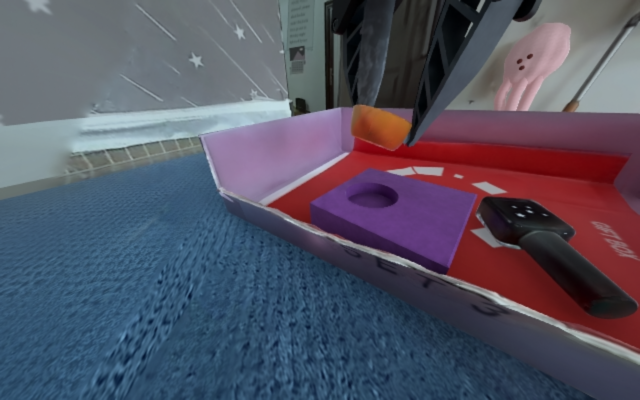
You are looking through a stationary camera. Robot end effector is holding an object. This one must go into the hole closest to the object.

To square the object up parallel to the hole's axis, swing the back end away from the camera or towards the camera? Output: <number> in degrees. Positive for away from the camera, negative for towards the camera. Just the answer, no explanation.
-16.5
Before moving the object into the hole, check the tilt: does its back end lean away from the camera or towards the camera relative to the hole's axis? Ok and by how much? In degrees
16.5° away
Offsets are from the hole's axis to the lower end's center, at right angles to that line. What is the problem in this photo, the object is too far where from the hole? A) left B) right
A
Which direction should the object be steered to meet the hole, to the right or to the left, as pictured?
It should be steered to the right.
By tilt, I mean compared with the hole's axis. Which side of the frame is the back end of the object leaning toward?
Right
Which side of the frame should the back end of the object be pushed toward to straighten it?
Left
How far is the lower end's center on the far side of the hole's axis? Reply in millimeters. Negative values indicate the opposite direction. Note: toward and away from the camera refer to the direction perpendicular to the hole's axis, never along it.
1
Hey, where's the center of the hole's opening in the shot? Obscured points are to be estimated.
(371, 193)
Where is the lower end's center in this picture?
(371, 143)
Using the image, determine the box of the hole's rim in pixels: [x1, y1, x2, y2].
[345, 182, 398, 207]
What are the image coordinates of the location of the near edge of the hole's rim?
(369, 207)
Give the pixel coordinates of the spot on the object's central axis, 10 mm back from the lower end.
(378, 127)
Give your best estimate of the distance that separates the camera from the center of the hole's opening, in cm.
14.6 cm
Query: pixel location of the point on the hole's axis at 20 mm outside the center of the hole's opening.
(374, 168)
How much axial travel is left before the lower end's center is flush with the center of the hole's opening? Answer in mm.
37 mm
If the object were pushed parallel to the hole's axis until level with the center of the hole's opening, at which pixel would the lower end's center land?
(366, 192)
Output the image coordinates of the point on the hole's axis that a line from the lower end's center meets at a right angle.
(377, 143)
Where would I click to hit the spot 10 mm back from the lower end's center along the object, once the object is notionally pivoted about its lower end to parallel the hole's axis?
(373, 126)
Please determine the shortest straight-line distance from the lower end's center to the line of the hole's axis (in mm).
3
